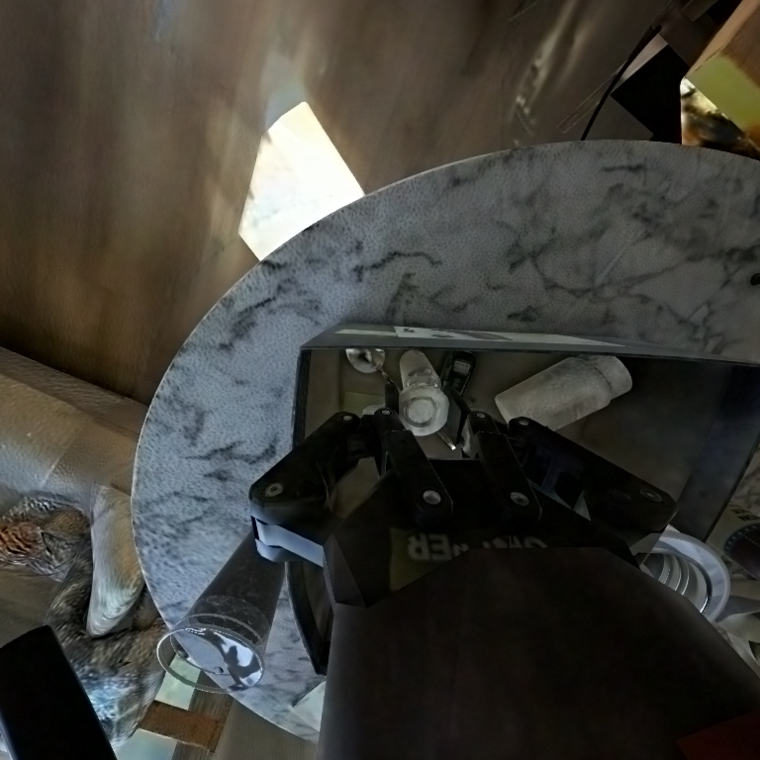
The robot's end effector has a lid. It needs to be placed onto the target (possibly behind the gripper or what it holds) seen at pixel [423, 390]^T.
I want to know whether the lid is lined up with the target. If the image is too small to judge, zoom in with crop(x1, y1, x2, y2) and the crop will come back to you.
crop(350, 350, 450, 450)
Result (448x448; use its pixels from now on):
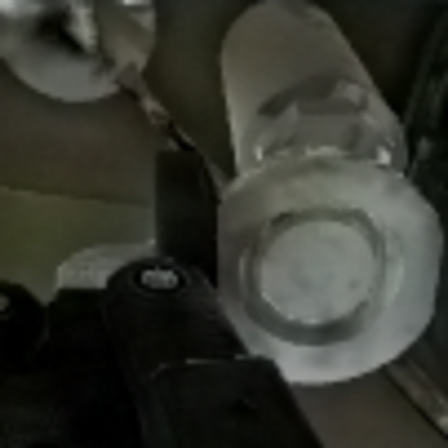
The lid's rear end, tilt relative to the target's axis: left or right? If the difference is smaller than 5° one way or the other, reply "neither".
neither
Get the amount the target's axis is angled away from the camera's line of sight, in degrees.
21.4°
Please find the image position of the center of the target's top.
(328, 179)
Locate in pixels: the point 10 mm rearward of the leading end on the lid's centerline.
(316, 267)
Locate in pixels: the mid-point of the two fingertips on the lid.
(299, 210)
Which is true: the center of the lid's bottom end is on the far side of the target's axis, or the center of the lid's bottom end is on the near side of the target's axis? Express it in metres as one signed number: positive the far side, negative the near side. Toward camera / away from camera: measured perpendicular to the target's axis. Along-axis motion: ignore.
+0.0006
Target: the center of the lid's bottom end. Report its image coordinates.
(305, 234)
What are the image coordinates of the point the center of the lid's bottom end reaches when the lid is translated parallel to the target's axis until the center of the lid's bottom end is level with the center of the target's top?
(294, 194)
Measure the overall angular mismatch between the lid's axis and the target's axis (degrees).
5.2°
